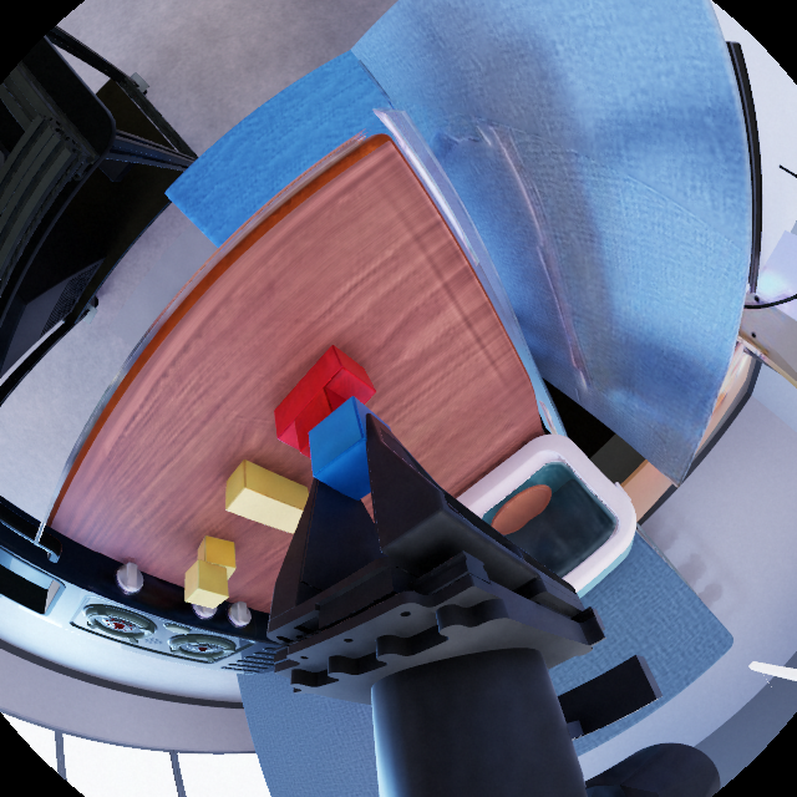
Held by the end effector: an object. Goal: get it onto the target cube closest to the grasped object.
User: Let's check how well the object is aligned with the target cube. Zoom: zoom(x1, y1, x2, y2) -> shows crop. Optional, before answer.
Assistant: zoom(270, 340, 450, 520)
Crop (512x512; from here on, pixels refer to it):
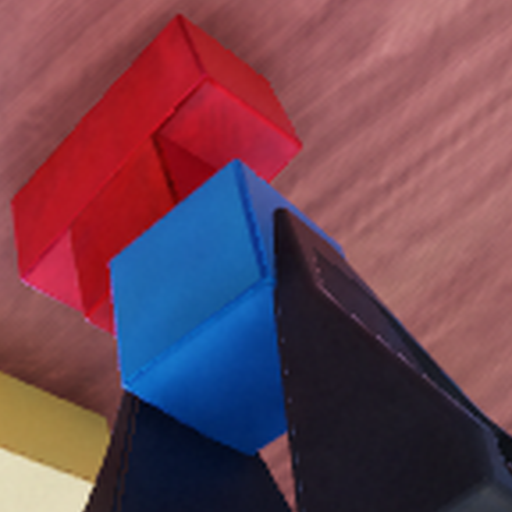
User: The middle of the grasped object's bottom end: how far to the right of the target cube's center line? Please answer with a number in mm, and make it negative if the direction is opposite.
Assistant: 8
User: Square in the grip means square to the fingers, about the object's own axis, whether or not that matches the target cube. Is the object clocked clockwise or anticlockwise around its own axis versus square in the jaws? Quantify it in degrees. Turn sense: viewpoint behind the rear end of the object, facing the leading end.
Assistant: 6 degrees clockwise
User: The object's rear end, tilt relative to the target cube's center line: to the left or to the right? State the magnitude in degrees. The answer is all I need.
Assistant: 5 degrees left
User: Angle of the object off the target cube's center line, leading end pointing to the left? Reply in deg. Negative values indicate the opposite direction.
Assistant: -5
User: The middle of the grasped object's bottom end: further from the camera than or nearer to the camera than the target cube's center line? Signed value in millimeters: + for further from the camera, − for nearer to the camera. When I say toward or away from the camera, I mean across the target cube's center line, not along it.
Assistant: -14
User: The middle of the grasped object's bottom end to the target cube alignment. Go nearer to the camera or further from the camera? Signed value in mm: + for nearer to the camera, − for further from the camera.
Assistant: -14
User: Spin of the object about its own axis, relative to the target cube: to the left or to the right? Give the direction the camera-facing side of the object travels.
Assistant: right
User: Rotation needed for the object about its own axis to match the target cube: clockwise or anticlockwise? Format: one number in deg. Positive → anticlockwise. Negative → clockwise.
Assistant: 5
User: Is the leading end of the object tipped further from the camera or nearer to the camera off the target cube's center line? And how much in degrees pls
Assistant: 1 degree nearer
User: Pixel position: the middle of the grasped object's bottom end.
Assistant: (225, 252)
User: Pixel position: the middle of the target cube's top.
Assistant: (193, 302)
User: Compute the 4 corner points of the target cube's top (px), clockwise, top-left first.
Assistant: (184, 211), (303, 282), (201, 380), (80, 321)
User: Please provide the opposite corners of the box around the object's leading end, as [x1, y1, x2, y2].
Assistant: [105, 154, 342, 337]
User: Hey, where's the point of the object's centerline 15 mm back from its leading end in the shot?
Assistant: (239, 313)
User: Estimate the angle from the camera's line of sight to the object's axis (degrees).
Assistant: 42
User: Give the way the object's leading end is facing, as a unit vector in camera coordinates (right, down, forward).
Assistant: [-0.25, -0.58, 0.77]
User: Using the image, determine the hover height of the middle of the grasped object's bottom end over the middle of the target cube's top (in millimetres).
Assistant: 7
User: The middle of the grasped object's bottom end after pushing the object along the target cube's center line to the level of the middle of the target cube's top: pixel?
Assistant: (217, 229)
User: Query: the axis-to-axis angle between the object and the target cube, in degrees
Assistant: 5
